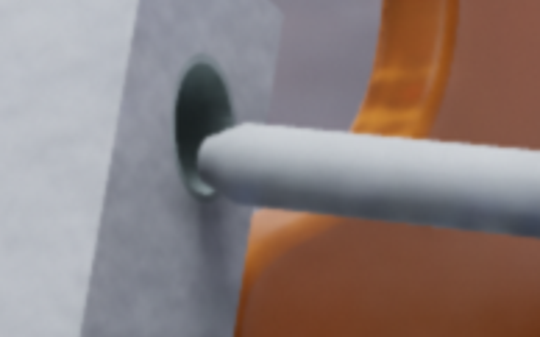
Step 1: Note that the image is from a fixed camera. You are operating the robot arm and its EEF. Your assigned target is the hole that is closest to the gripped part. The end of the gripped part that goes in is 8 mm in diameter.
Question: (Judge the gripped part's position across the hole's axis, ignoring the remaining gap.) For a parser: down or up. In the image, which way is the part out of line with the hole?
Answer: down

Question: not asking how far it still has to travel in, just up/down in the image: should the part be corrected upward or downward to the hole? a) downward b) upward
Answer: b

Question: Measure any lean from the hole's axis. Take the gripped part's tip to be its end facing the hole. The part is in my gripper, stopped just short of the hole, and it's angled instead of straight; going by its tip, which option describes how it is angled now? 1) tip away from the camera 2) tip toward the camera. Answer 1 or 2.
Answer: 2

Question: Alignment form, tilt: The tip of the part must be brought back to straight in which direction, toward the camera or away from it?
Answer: The tip must be brought back 2° away from the camera.

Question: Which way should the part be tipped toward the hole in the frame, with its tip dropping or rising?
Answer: dropping

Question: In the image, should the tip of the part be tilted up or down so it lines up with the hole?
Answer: down

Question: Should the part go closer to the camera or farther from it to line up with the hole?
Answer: Farther
